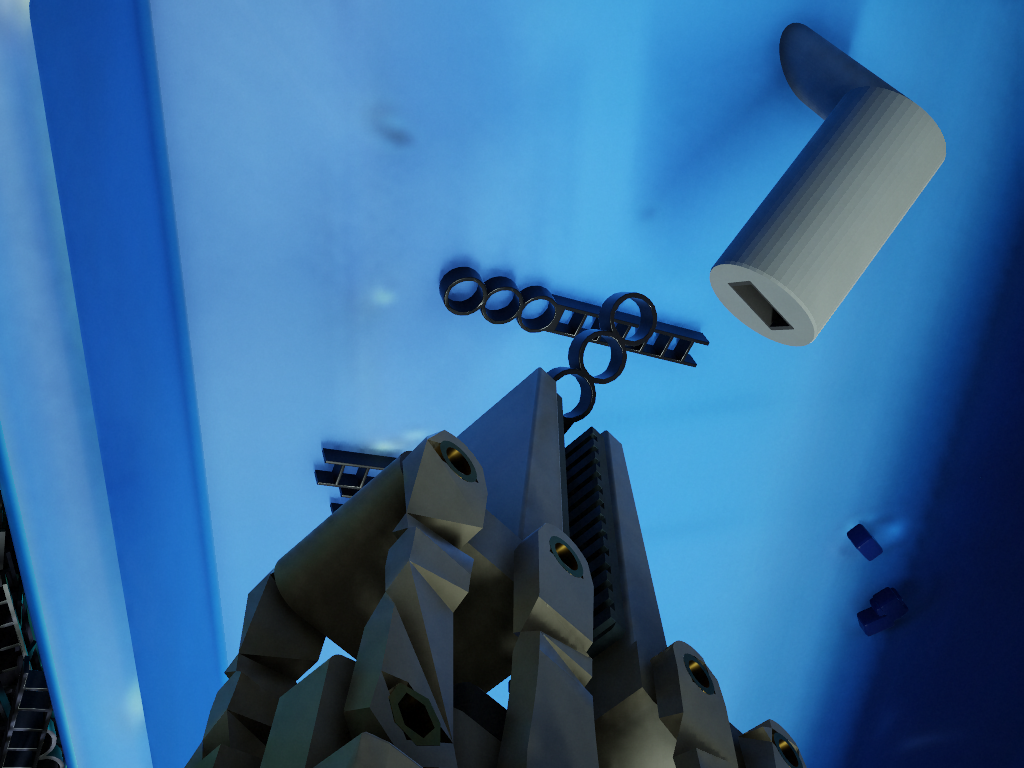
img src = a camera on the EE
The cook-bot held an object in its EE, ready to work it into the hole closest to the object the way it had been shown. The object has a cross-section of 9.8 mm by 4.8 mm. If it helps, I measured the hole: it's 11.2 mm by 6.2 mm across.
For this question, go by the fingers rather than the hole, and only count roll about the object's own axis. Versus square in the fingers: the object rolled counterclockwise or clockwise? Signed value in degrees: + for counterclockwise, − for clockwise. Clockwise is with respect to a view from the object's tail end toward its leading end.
-1
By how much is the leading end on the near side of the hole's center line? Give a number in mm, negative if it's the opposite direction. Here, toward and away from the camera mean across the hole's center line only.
-2.6
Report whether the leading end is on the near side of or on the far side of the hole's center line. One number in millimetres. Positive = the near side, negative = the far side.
-2.6
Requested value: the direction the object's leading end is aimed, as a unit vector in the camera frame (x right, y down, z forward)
[0.63, -0.76, 0.17]
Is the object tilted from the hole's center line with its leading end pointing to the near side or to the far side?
Near side
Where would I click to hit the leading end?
[644, 298]
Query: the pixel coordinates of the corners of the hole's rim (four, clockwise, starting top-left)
[732, 286], [751, 284], [790, 326], [769, 326]
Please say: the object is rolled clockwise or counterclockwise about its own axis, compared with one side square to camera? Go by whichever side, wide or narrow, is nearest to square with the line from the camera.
Clockwise
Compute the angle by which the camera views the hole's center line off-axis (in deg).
66°
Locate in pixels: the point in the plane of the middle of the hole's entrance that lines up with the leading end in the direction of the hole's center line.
[679, 253]
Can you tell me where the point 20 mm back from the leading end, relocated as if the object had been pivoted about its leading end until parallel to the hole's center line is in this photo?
[579, 381]
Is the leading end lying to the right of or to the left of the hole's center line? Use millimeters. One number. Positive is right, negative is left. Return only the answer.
-17.7
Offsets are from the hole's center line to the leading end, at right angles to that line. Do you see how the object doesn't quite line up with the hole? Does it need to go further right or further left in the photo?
It needs to go further right.
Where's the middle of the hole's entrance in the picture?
[760, 306]
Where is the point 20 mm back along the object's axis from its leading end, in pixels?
[576, 381]
